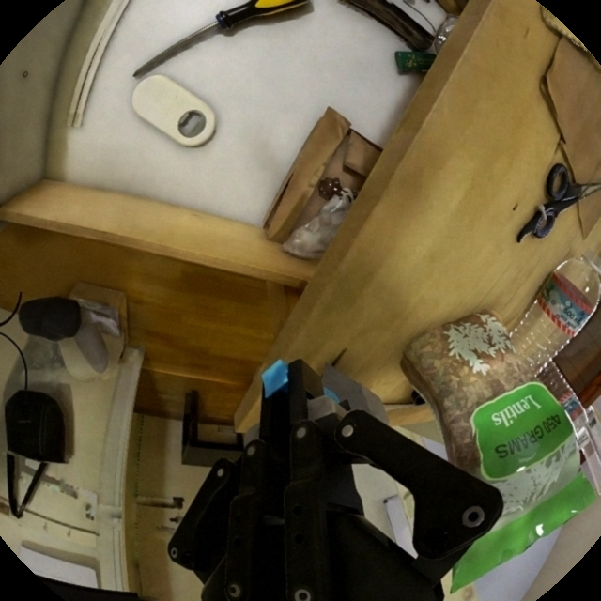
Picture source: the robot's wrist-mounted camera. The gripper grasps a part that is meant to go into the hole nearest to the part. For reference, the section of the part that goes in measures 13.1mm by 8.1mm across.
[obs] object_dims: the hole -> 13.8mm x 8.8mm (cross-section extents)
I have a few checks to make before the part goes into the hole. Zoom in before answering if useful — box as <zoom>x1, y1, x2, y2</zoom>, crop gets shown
<zoom>280, 340, 380, 440</zoom>
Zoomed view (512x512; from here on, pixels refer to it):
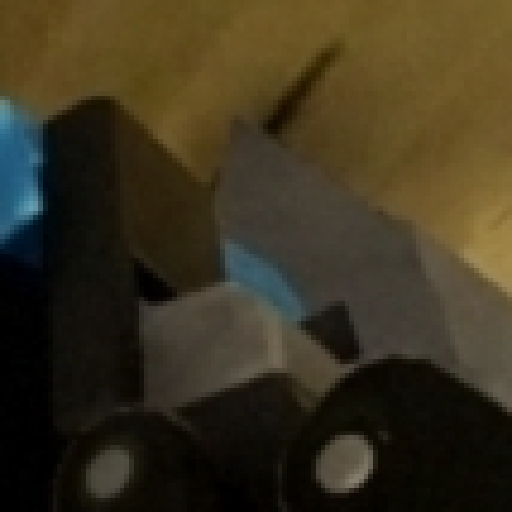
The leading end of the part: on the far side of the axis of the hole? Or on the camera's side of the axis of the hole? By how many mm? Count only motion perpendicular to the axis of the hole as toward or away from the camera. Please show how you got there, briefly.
Leading end at (253, 323), hole at (307, 350)
Gap along the axis ≈ 10.3 mm
Pushed straight in, it lands at (291, 343)
Its miss has a component of 17.8 px away from the camera
Scale that way ≈ 6.51 px/mm
Offset = 17.8 / 6.51 = 2.7 mm
Answer: 2.7 mm to the far side
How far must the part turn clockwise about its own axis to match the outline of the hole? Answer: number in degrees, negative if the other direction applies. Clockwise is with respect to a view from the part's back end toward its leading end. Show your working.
Across its leading end, its midline runs from (213, 355) to (293, 291)
Matched to the hole, that would run from (209, 344) to (298, 302)
So it's rolled about 14° counterclockwise
Answer: 14
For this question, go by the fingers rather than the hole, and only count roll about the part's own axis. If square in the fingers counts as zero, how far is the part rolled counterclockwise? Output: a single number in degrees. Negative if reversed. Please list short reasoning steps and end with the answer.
Across its leading end, its midline runs from (213, 355) to (293, 291)
Square in the fingers, that would run from (209, 344) to (298, 302)
So it's rolled about 15° counterclockwise
Answer: 15
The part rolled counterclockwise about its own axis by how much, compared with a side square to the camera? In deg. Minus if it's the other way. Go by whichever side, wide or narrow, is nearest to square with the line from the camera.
-27
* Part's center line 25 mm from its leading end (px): (144, 267)
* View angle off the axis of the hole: 31°
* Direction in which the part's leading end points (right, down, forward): [0.56, 0.54, 0.62]
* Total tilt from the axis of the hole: 1°
